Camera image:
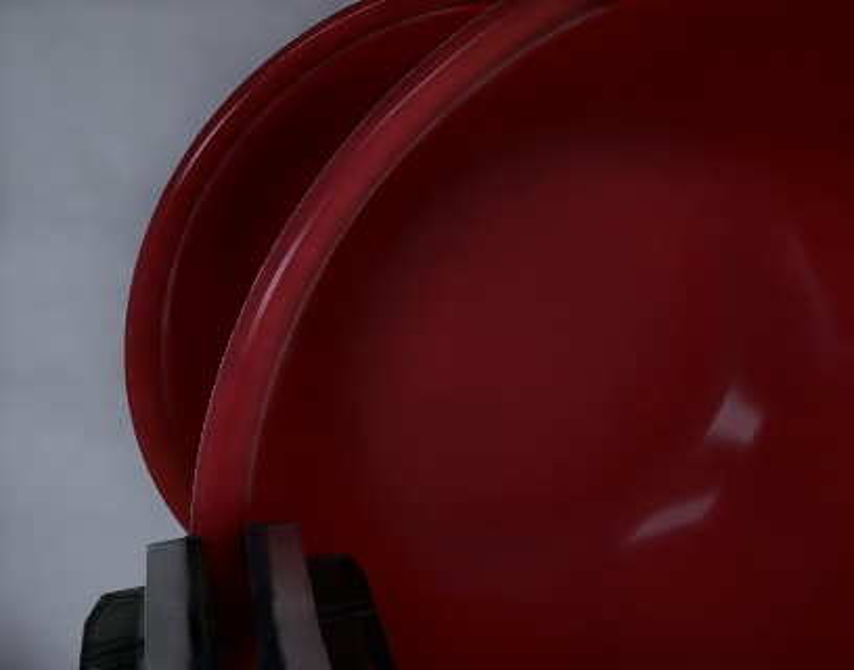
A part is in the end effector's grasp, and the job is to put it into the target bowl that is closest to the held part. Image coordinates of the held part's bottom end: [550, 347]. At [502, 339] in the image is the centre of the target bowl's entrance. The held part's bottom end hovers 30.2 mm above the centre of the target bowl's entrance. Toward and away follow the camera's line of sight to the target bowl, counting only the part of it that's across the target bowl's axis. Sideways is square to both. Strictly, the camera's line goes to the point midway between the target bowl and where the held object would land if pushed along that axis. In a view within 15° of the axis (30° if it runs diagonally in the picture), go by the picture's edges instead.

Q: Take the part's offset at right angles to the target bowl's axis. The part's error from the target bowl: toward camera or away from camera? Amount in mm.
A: Toward camera, 10.8 mm.

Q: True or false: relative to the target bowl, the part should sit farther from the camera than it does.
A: True
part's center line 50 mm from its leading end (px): [696, 451]
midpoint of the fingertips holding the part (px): [230, 591]
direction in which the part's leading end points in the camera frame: [-0.47, -0.33, 0.82]
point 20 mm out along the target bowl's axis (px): [539, 376]
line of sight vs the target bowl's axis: 34°
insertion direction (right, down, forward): [-0.42, -0.40, 0.82]
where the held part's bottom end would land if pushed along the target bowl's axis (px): [493, 292]
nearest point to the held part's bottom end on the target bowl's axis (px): [559, 398]
